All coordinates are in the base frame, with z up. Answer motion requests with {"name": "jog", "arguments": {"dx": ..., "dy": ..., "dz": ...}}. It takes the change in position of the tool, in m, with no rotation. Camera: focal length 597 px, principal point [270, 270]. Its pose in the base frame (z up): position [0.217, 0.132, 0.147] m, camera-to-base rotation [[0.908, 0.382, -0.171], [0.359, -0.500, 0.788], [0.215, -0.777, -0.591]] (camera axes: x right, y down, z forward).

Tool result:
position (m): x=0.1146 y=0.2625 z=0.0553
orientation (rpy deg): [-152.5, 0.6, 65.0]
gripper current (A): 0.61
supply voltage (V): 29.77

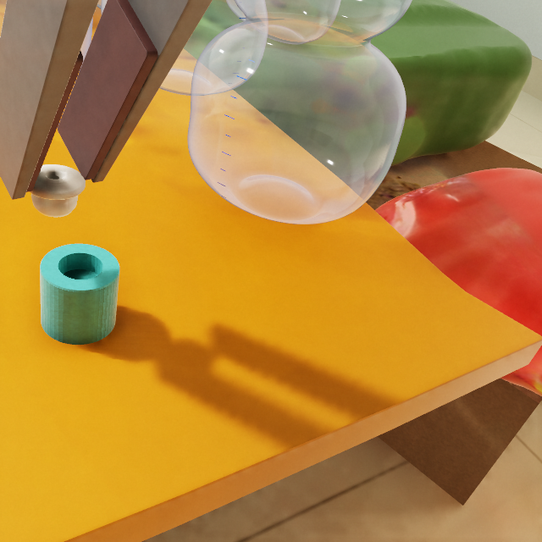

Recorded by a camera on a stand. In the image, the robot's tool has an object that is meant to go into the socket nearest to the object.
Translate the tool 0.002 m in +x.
{"name": "jog", "arguments": {"dx": 0.0020, "dy": 0.0000, "dz": 0.0000}}

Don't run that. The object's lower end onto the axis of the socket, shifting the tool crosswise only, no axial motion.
{"name": "jog", "arguments": {"dx": 0.0069, "dy": 0.0041, "dz": 0.0000}}
